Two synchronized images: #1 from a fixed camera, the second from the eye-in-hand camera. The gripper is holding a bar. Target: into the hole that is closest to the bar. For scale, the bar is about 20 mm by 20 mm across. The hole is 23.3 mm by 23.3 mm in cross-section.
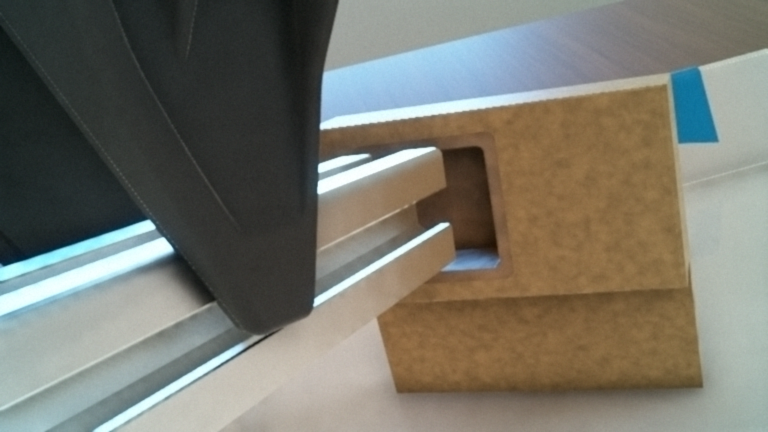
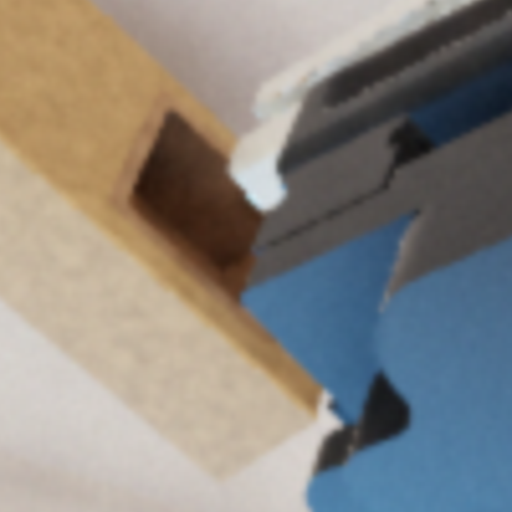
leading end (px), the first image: (395, 209)
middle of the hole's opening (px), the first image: (431, 212)
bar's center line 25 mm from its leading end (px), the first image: (329, 242)
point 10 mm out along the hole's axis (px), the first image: (416, 226)
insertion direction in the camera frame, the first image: [0.32, -0.25, 0.91]
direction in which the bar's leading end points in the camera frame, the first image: [0.41, -0.20, 0.89]
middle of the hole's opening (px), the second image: (215, 212)
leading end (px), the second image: (297, 182)
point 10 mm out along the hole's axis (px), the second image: (270, 171)
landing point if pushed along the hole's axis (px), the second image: (219, 241)
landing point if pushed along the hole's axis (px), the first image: (418, 191)
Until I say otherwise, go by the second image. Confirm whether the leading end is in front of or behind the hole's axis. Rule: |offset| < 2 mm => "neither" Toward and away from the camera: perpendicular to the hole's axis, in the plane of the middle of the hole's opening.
in front
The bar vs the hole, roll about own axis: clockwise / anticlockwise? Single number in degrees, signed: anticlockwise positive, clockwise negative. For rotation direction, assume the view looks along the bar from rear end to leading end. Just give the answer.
0
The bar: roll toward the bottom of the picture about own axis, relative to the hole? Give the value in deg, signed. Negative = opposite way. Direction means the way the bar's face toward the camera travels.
0
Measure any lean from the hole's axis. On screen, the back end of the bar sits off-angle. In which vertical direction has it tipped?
Down
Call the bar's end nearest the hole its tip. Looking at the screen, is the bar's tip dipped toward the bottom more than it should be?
No
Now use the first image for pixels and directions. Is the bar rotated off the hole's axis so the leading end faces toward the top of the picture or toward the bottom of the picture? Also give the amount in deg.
down, 2 degrees
